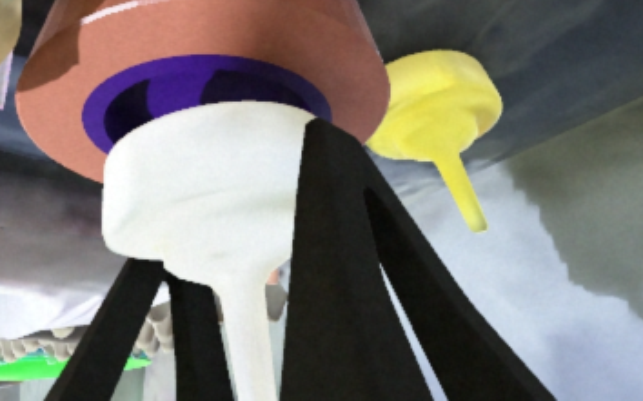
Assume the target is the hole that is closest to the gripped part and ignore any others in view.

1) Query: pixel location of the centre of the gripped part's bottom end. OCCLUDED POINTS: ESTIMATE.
(223, 155)
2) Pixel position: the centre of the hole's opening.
(212, 131)
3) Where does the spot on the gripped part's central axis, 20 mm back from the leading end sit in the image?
(235, 242)
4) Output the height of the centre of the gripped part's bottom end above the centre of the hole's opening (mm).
10
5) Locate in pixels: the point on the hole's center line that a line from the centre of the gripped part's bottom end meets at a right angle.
(212, 164)
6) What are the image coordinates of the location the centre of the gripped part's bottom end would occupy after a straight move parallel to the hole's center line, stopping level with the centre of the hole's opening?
(222, 123)
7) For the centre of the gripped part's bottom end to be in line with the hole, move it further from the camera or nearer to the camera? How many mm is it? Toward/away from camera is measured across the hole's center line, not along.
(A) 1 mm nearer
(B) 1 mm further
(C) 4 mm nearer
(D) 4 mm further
D
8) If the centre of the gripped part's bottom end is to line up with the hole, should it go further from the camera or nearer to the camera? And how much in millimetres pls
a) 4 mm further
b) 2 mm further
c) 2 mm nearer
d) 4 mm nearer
a
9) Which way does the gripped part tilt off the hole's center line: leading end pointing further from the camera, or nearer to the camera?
nearer
